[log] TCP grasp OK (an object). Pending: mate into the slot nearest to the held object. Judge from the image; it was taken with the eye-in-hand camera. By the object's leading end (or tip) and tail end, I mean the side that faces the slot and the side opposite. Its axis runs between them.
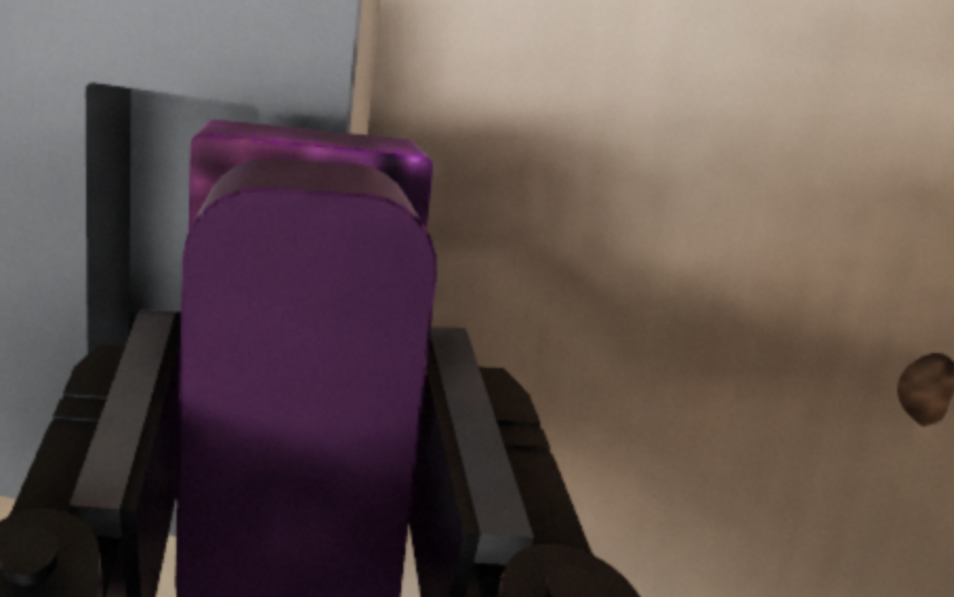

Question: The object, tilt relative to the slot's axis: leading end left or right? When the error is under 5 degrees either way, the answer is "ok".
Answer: left
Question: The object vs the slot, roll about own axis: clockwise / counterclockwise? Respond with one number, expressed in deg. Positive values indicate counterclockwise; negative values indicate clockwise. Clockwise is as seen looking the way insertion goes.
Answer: 1
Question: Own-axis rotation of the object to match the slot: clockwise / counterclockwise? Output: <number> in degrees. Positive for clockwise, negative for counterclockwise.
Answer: 1
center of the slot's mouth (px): [165, 267]
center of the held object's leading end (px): [297, 328]
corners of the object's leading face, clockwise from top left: [204, 119], [418, 130], [379, 513], [193, 499]
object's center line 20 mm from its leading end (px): [296, 385]
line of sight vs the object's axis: 22 degrees
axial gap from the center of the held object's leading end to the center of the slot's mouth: 16 mm
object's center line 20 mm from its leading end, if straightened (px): [267, 384]
